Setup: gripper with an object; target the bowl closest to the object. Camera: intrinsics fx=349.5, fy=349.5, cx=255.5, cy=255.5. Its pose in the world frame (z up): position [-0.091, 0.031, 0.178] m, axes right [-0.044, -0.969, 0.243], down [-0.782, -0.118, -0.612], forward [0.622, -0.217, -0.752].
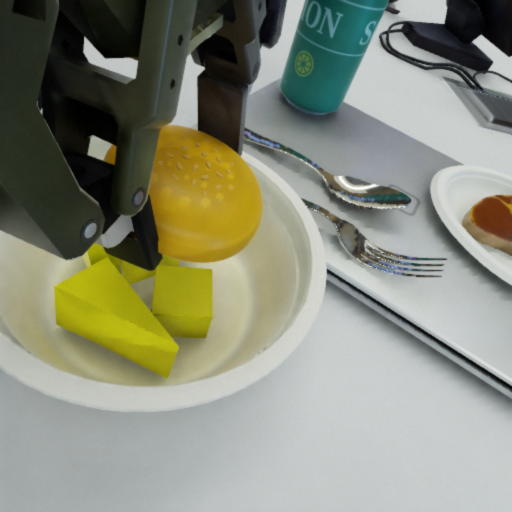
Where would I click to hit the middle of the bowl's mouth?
(163, 225)

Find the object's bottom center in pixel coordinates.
(186, 195)

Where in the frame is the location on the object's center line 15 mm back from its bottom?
(197, 170)

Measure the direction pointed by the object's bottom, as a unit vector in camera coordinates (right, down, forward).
[-0.43, 0.55, 0.72]

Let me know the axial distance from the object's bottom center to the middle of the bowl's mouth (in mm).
13.5 mm

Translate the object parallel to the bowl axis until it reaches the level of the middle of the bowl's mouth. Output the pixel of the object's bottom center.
(183, 217)

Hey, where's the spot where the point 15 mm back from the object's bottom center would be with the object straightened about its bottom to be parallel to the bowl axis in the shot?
(190, 167)

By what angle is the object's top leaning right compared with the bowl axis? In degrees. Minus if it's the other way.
11

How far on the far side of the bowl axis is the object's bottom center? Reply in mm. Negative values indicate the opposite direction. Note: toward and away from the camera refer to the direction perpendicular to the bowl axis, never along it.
6.6

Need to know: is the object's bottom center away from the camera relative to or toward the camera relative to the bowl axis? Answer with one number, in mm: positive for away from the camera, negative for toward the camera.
6.6

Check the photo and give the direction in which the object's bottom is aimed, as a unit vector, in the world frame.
[0.04, 0.19, -0.98]

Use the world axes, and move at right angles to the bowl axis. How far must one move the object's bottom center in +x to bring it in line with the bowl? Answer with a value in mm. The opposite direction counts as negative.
-6.8

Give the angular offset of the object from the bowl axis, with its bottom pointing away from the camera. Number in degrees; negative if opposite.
3

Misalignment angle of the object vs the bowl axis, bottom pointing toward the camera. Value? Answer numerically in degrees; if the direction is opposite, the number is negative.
-3

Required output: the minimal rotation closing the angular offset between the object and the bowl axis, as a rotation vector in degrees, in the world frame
[-11, 2, 0]

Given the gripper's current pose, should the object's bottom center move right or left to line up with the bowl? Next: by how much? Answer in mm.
Left, 8.6 mm

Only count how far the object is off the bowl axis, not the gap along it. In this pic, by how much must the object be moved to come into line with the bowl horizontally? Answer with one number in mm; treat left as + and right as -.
+8.6 mm

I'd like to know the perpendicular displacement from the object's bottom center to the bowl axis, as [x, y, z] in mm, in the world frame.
[-6.8, 8.4, 0.0]

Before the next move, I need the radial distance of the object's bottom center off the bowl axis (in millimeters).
10.9 mm
